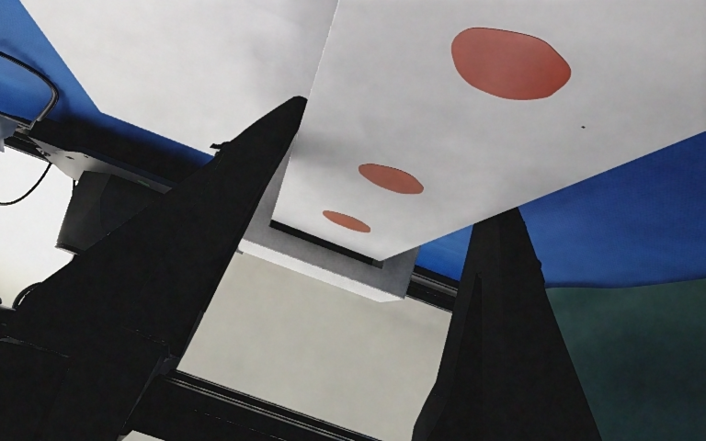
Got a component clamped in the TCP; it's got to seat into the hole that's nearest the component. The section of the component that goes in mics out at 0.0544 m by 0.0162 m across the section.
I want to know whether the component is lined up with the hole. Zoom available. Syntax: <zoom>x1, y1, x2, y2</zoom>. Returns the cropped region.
<zoom>180, 0, 550, 370</zoom>
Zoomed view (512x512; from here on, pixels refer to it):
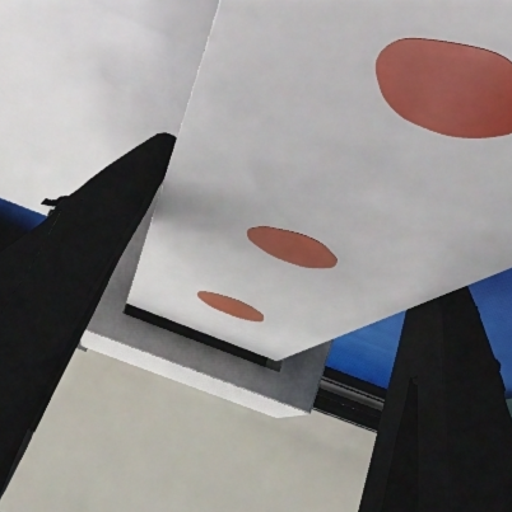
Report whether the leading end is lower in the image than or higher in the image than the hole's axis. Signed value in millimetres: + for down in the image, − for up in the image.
-1.3
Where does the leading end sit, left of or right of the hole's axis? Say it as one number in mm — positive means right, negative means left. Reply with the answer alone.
-1.2
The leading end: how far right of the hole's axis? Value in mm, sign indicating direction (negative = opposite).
-1.2
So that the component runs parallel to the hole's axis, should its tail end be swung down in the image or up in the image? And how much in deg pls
0°
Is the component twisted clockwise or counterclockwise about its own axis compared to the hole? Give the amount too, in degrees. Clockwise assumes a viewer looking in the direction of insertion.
0°
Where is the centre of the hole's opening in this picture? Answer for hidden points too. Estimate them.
(211,317)
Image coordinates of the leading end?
(210,310)
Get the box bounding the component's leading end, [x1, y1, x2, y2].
[126, 259, 291, 361]
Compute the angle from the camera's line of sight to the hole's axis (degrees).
14
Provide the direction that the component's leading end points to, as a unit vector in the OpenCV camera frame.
[-0.21, 0.18, 0.96]
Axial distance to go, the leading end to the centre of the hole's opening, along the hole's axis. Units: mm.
Unclear from nearly end-on: about 0 to 10 mm. A side view would help.
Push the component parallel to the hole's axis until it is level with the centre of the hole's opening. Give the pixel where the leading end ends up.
(208,313)
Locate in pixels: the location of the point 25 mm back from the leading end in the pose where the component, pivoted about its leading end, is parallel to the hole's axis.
(224,296)
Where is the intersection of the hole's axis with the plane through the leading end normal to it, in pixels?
(214,314)
